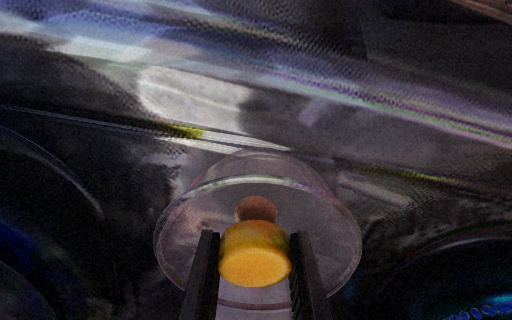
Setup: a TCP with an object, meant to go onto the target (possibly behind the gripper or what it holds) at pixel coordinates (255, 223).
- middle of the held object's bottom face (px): (255, 241)
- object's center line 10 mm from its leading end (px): (254, 260)
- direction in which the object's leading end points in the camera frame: [0.02, -0.58, 0.82]
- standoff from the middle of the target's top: 17.0 mm
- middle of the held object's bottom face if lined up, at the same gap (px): (254, 250)
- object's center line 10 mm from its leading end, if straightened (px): (254, 260)
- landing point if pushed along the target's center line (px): (255, 214)

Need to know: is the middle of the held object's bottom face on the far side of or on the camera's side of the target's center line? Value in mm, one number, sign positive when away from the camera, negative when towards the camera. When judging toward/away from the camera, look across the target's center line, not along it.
-6.9

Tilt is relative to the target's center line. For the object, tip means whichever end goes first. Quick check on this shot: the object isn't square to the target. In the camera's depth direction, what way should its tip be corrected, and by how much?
Away from the camera, 3°
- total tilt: 3°
